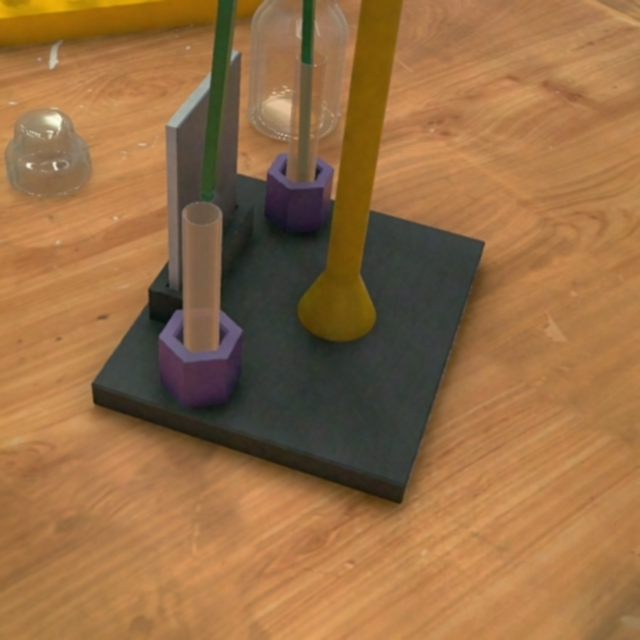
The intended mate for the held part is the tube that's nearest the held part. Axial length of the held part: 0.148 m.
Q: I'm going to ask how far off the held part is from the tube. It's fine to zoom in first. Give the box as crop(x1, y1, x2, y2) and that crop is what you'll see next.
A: crop(110, 80, 280, 250)
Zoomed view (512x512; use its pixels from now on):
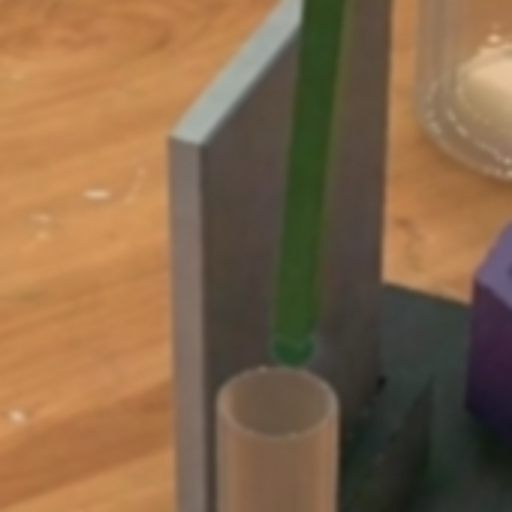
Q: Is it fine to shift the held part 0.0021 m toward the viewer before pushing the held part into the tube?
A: No. Tilt the held part's rear end 4° to the left and 11° away from the viewer, pivoting on its leading end. Then make that move, and guide it straight in.
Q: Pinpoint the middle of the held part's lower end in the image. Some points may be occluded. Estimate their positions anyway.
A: (291, 361)
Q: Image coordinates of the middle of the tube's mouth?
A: (277, 402)
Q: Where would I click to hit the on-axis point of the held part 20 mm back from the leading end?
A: (305, 226)
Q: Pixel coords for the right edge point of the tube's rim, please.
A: (328, 403)
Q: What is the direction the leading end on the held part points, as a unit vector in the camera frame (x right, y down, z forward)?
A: [-0.17, 0.57, 0.81]
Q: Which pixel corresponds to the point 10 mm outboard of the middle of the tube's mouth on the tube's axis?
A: (277, 324)
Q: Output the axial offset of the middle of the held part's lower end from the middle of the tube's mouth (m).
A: 0.0037 m
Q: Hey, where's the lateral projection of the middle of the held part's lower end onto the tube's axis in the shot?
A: (277, 373)
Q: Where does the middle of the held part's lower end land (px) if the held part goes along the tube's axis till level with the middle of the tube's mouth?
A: (290, 390)
